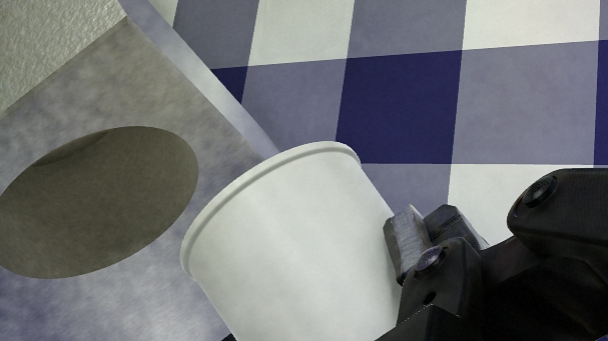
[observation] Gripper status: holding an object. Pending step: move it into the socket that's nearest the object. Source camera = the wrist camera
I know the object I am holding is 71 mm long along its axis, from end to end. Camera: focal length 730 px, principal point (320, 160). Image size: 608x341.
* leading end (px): (271, 212)
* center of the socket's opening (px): (99, 207)
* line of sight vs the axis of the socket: 52.6 degrees
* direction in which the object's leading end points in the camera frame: [-0.53, -0.71, 0.46]
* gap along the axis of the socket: 19.7 mm
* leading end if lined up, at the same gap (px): (133, 274)
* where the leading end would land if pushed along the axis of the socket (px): (232, 153)
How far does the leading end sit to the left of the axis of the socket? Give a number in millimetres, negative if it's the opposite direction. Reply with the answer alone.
-32.1
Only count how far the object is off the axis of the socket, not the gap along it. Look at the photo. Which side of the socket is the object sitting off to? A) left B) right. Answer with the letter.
B
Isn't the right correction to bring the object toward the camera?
Yes
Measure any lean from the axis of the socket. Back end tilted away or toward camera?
away
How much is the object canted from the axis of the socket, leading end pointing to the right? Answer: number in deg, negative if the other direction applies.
-0.7
